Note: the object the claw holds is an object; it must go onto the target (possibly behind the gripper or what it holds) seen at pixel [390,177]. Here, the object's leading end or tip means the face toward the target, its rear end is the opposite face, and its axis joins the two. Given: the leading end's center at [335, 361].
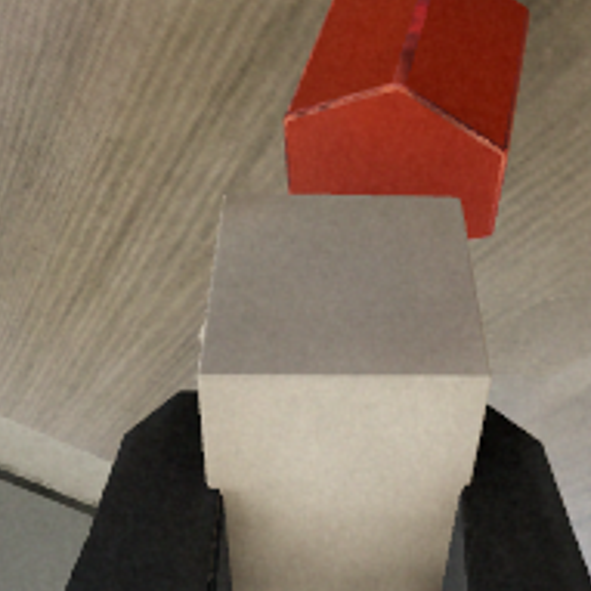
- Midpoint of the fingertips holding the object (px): [337, 434]
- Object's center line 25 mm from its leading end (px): [336, 520]
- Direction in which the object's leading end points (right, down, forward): [-0.05, -0.59, 0.80]
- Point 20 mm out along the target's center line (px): [365, 267]
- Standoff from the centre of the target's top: 39.0 mm
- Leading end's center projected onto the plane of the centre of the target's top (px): [390, 168]

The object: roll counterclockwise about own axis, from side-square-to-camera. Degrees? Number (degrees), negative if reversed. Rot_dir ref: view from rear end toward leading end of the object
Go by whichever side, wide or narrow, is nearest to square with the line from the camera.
-2

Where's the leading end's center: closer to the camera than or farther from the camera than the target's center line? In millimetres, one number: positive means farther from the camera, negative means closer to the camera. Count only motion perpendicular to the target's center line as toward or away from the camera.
-2.3

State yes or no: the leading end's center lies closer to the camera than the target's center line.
Yes

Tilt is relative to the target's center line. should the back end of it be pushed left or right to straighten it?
left

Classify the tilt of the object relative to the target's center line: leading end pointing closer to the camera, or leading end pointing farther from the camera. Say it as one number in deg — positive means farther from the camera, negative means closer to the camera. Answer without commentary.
+13

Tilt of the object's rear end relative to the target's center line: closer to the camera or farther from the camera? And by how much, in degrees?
Closer, 13°
